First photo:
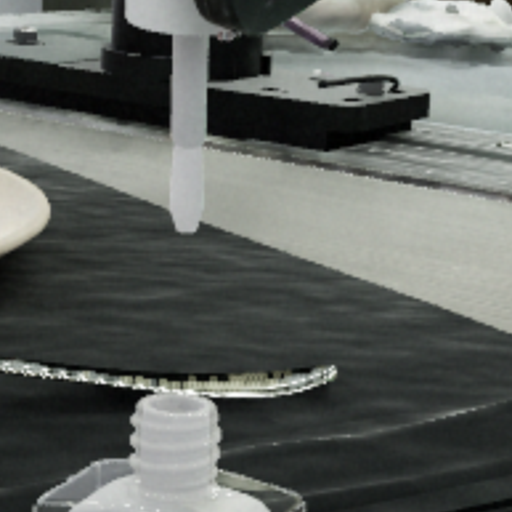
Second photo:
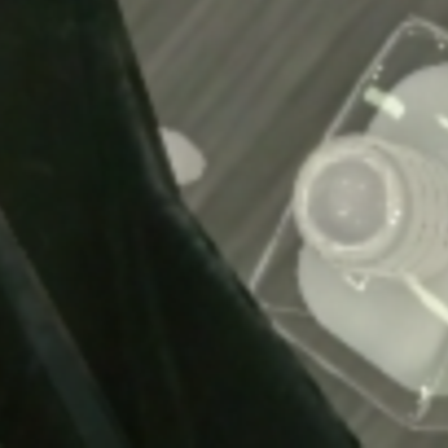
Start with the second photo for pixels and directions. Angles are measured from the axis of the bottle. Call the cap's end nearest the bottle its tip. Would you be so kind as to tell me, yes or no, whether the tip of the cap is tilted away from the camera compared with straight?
No
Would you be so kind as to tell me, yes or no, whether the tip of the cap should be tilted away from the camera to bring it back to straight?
Yes
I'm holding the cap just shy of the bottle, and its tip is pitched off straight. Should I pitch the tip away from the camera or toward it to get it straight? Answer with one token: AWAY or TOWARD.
AWAY
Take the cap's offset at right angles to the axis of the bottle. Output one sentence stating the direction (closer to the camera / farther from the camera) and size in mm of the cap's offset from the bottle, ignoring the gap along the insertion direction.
The cap is 2.1 mm farther from the camera.
